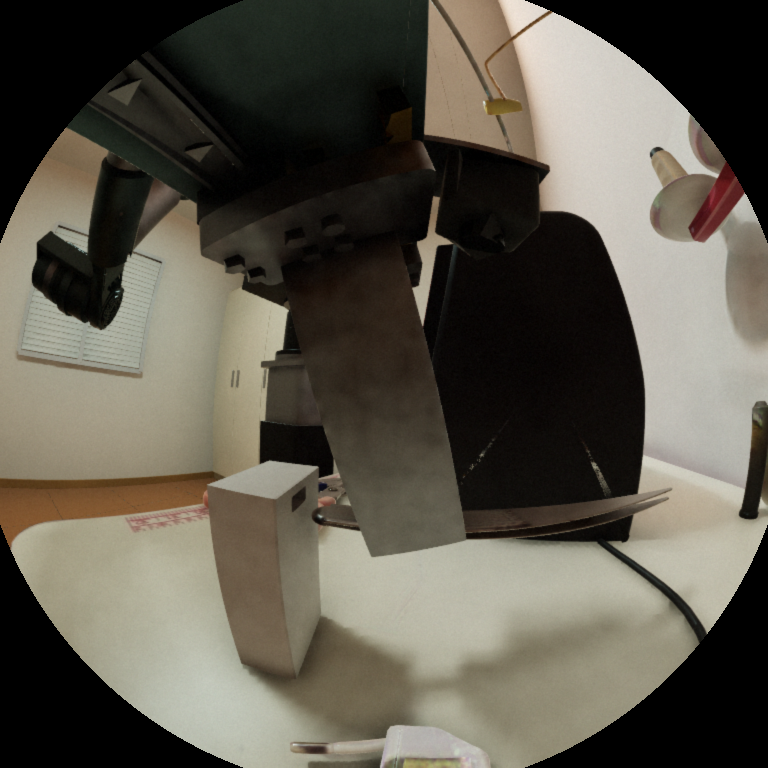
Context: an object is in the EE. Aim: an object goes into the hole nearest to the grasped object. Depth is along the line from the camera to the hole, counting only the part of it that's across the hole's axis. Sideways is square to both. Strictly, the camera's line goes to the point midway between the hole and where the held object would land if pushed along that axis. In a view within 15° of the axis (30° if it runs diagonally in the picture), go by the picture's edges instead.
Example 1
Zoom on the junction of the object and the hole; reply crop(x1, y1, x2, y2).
crop(260, 460, 370, 570)
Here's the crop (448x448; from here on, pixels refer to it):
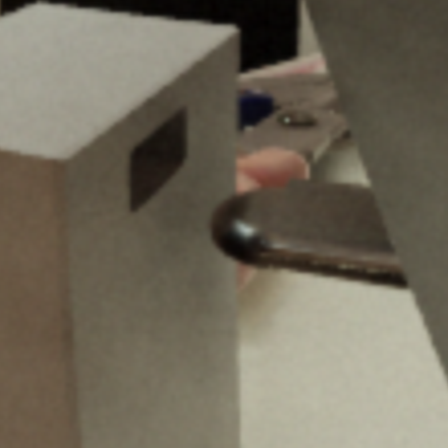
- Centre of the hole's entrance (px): (159, 158)
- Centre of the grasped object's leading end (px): (212, 213)
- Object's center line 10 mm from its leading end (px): (350, 232)
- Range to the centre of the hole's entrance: 8.0 cm
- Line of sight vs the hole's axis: 72.5°
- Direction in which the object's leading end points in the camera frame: [-1.00, -0.07, 0.04]
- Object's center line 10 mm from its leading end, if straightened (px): (350, 229)
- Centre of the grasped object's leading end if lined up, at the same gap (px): (195, 163)
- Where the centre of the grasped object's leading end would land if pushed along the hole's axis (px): (178, 208)
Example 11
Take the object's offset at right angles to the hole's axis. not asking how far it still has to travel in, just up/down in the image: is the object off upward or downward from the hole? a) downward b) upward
a
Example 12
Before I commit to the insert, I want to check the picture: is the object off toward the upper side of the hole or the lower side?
It's off toward the lower side in the picture.
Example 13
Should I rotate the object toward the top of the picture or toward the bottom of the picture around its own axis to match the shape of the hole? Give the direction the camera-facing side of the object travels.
Up
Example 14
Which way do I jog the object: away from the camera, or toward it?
toward
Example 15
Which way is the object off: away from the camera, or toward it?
away
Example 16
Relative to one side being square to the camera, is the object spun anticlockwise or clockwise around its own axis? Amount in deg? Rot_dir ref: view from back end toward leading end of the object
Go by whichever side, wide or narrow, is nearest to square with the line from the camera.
34.9° anticlockwise
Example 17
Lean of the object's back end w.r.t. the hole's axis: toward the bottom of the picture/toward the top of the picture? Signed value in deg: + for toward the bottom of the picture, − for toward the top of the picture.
1.3
